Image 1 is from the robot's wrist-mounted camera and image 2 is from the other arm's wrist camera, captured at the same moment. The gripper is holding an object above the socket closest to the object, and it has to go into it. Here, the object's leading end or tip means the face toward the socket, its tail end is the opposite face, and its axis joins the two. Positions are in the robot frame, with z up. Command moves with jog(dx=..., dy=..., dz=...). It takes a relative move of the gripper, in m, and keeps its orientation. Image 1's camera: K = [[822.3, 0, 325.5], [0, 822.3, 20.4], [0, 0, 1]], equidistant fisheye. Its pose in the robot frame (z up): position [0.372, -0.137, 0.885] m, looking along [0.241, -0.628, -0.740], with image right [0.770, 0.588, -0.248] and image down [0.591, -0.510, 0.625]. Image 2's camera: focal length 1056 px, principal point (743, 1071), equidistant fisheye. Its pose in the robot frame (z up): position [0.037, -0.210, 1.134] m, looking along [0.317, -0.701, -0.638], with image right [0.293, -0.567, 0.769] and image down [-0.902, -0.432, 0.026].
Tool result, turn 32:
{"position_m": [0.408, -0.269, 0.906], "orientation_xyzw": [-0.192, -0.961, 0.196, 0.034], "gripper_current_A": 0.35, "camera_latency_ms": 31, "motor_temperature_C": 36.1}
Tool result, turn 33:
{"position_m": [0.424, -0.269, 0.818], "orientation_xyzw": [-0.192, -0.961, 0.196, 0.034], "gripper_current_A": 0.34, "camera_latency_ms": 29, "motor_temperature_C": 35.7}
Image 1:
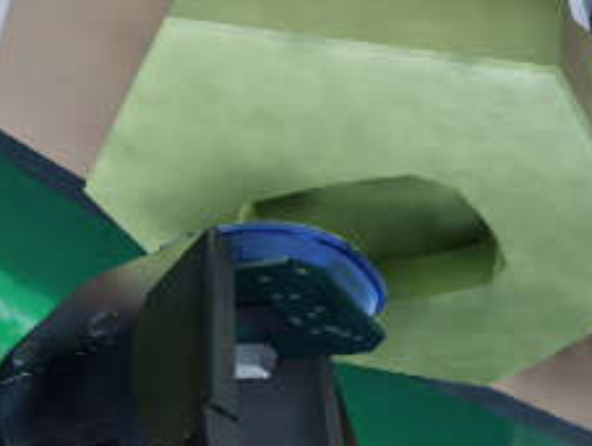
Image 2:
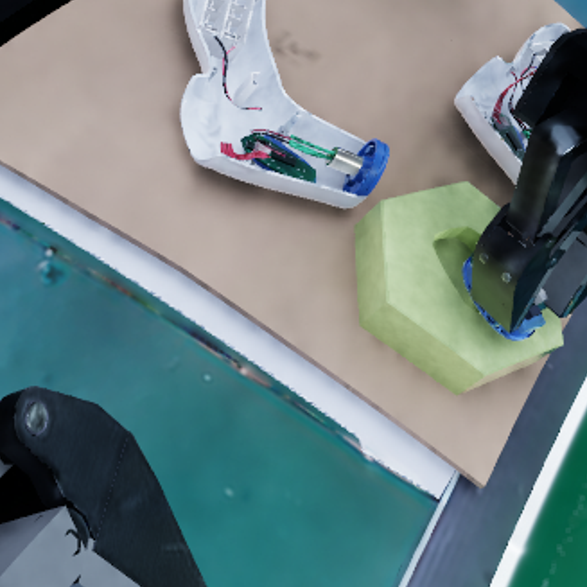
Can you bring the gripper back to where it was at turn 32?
jog(dx=-0.016, dy=0.000, dz=0.088)
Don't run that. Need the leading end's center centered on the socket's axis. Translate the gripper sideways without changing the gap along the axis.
jog(dx=0.009, dy=0.016, dz=0.000)
